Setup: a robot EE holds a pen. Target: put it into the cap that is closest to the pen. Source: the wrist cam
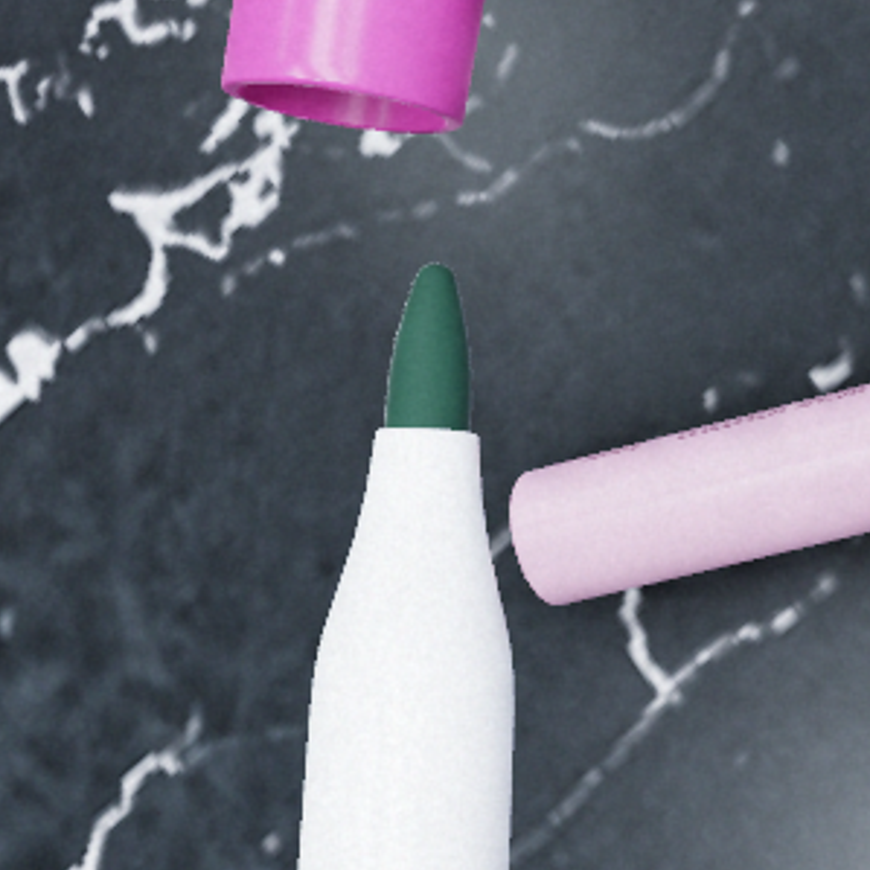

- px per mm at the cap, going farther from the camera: 3.5
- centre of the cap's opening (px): [342, 107]
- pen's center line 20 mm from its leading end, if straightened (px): [360, 761]
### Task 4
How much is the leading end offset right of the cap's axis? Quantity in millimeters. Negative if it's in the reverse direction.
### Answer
+4.9
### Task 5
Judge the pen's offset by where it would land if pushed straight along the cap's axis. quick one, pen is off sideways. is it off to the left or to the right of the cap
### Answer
to the right
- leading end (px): [436, 263]
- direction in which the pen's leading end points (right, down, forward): [0.05, -0.99, 0.16]
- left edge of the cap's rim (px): [237, 91]
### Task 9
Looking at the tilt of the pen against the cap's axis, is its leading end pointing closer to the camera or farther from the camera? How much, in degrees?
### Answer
farther, 1 degree
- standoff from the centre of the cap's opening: 7.1 mm
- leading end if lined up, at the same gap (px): [316, 266]
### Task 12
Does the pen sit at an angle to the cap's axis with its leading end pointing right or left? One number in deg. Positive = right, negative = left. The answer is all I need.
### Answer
-5
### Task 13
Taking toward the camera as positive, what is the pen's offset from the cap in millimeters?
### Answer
9.1 mm
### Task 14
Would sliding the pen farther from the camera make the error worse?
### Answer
No
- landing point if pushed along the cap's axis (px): [462, 91]
